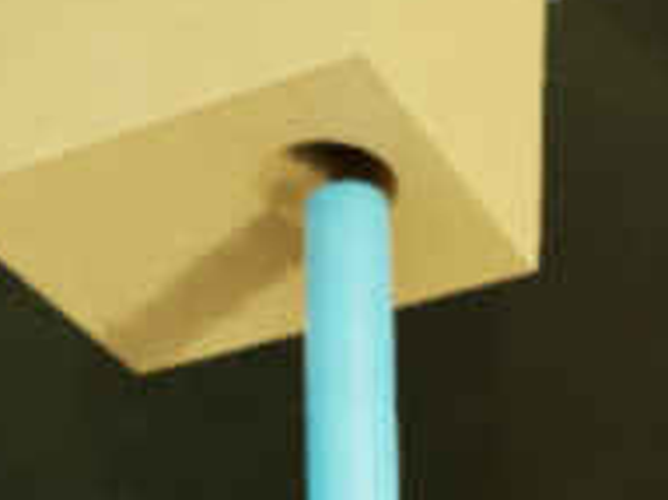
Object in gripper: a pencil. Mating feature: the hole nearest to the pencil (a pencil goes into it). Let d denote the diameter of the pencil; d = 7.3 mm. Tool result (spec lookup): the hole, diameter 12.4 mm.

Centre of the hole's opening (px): x=326, y=186
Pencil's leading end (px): x=346, y=200
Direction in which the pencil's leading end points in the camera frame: [-0.02, -0.94, 0.34]
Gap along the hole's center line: 1.4 mm
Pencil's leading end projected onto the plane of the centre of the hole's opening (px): x=347, y=186
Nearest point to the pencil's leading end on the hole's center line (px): x=325, y=200

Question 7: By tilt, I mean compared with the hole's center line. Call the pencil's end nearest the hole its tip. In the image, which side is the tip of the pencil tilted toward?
Left
